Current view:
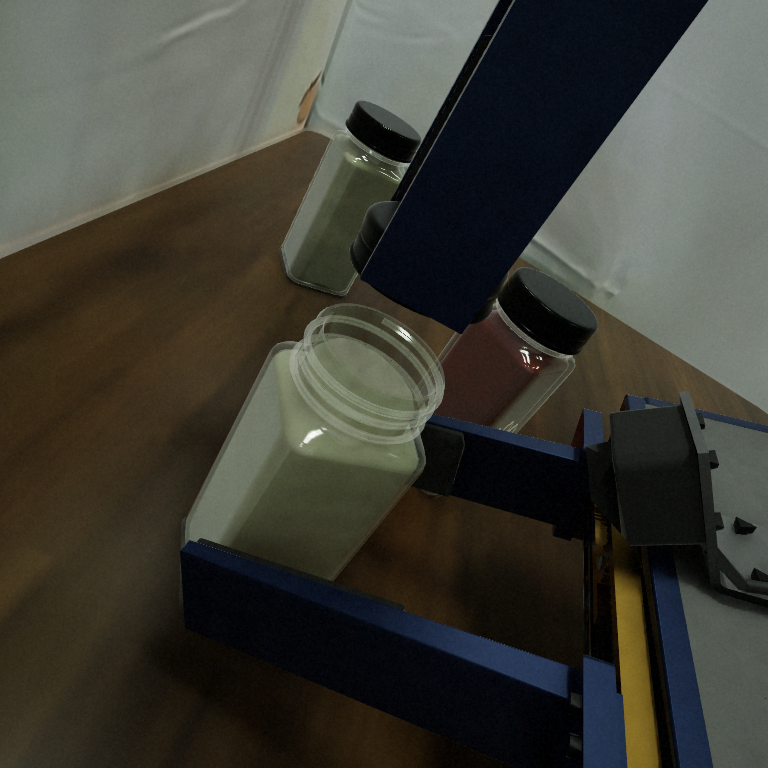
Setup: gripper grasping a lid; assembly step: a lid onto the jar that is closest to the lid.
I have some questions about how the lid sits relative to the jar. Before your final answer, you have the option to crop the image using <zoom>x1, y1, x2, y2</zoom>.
<zoom>220, 90, 540, 410</zoom>
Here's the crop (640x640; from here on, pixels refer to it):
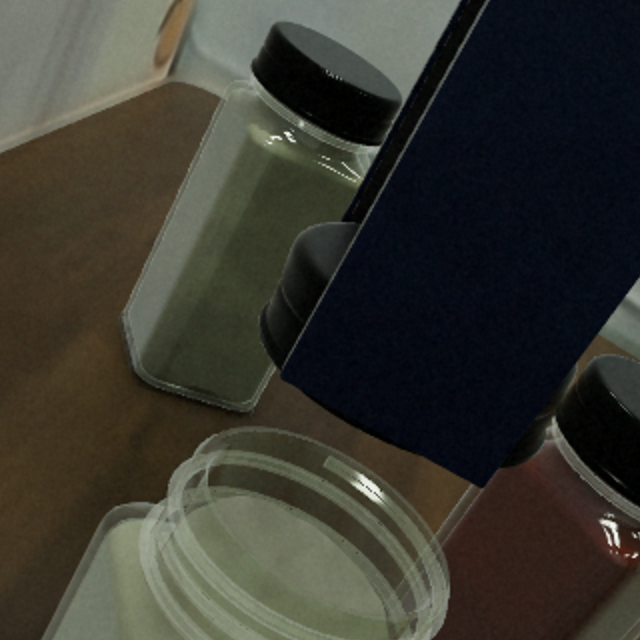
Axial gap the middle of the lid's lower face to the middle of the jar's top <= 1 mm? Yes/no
No
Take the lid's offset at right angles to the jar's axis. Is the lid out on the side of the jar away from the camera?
Yes
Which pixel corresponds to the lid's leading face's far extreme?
(431,334)
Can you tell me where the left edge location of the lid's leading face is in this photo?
(264,310)
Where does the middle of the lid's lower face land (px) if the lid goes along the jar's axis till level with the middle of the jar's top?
(363,439)
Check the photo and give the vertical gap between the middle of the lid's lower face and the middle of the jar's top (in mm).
10.5 mm
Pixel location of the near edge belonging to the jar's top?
(284,587)
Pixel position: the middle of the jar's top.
(328,518)
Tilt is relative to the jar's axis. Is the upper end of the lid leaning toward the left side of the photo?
Yes
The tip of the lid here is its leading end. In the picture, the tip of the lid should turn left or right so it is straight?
left
